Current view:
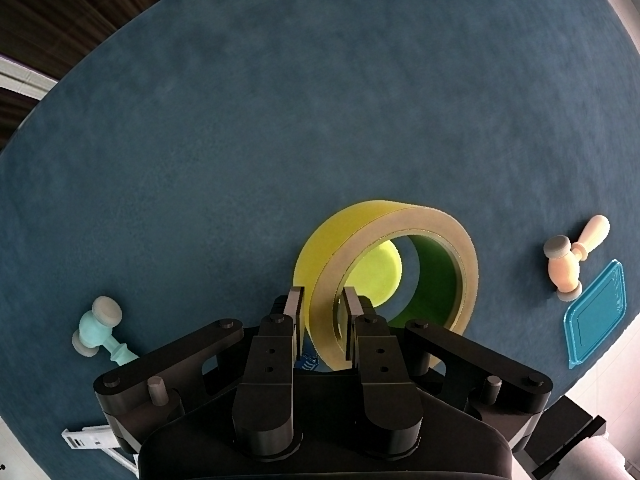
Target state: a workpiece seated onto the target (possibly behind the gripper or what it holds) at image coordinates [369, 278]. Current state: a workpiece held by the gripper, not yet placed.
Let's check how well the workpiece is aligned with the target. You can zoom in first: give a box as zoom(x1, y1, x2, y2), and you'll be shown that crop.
zoom(210, 170, 480, 440)
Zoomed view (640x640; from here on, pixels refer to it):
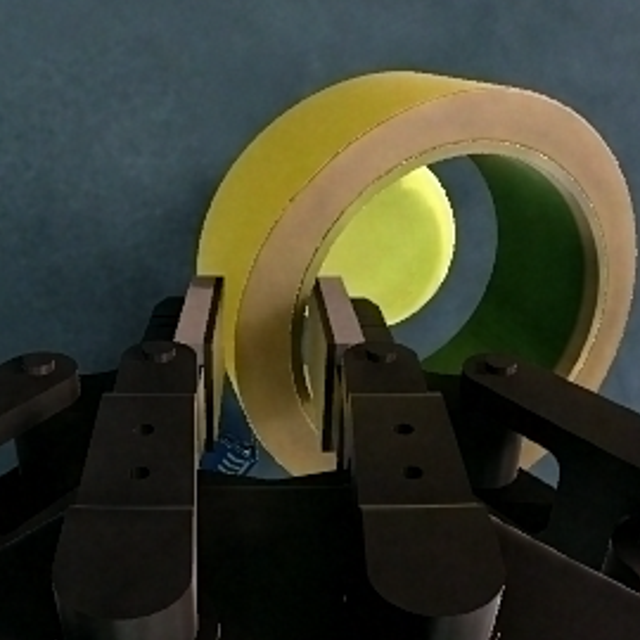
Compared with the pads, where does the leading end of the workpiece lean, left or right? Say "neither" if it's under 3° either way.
left
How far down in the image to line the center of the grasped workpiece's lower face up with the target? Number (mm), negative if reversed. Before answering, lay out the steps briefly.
Leading end at [382, 255], target at [377, 256]
Gap along the axis ≈ 11.4 mm
Pushed straight on, it lands at [374, 246]
Its miss has a component of 10.5 px up in the image
Scale that way ≈ 3.28 px/mm
Offset = 10.5 / 3.28 = 3.2 mm
So: 3.2
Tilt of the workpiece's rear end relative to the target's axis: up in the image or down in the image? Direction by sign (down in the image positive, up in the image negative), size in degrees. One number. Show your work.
Leading end at [382, 255]
30 mm back along its center line: [428, 291]
If it were straight, that would be at [407, 283]
The difference has a component of 9.4 px down in the image
At about 3.96 px/mm, that's 9.4 / 3.96 = 2.4 mm
Its rear end leans asin(2.4 / 30) = 5° that way, so its leading end points up in the image
So: 5
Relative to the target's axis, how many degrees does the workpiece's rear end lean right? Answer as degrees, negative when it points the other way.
11
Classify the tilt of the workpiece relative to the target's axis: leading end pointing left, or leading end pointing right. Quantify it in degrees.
left, 11°
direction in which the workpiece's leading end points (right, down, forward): [-0.23, -0.18, 0.96]
